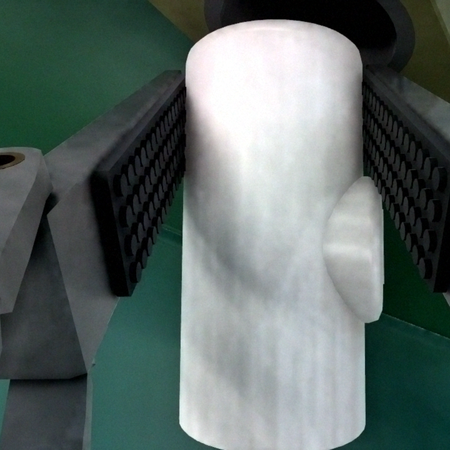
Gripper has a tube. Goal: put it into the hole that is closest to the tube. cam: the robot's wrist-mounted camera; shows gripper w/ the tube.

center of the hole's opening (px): [305, 37]
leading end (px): [273, 57]
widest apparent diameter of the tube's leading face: 169 px
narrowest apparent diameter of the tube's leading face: 72 px
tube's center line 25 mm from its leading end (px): [272, 151]
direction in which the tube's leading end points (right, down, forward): [0.01, -1.00, 0.07]
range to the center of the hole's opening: 13.8 cm
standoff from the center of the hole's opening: 8.2 mm
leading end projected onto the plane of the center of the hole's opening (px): [280, 30]
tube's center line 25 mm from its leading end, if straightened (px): [250, 144]
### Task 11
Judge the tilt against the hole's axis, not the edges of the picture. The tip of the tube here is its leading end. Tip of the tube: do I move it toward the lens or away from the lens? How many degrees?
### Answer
Away from the lens, 8°
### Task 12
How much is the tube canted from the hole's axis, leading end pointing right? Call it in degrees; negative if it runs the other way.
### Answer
-14
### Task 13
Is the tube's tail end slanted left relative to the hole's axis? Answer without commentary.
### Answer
no
